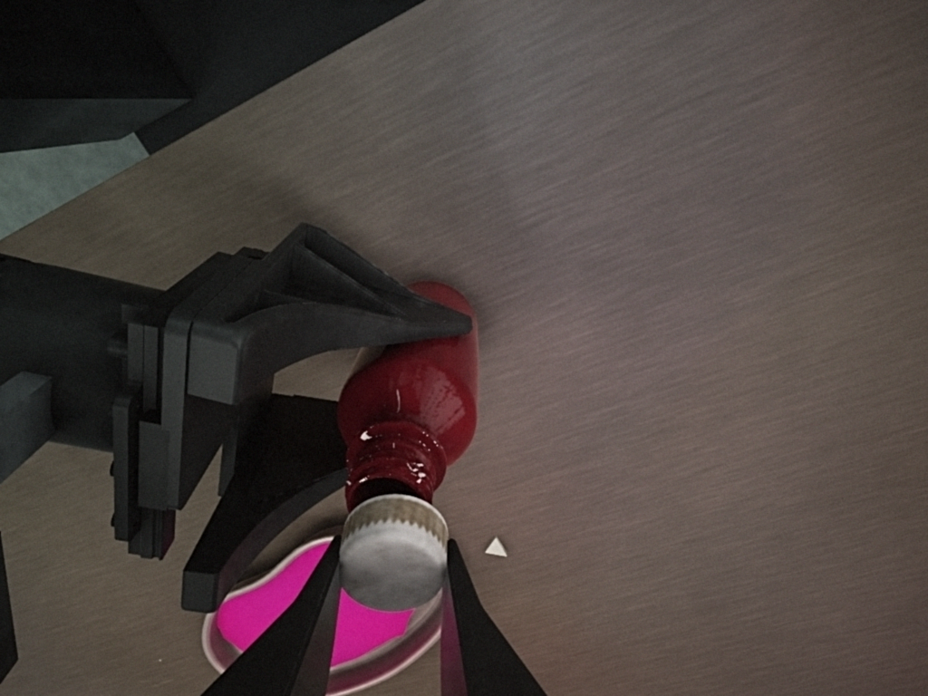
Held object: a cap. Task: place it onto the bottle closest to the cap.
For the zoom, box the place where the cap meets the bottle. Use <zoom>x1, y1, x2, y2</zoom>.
<zoom>290, 390, 480, 580</zoom>
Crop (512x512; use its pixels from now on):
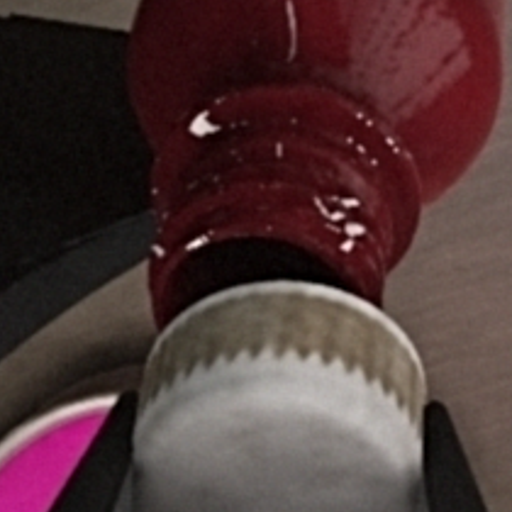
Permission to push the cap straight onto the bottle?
Not yet. Swing the cap's back end 3.4° to the left, pivoting on its leading end. Shift the cap 4.6 mm to the left and 3.8 mm nearer to the camera. Then slide it straight on.
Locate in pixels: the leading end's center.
(285, 389)
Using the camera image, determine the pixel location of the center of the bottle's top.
(258, 313)
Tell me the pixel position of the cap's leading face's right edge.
(422, 409)
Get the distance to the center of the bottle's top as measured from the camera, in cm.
16.6 cm
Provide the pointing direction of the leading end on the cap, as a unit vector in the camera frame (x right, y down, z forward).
[-0.03, -0.42, 0.91]
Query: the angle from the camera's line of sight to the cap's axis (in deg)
44.7
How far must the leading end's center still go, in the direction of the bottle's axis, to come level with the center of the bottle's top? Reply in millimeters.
6.4 mm
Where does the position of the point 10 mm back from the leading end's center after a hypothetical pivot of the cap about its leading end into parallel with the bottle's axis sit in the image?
(271, 462)
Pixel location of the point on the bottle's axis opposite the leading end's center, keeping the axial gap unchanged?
(249, 355)
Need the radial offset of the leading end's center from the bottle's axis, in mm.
6.0
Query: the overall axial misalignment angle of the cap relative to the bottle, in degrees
3.5
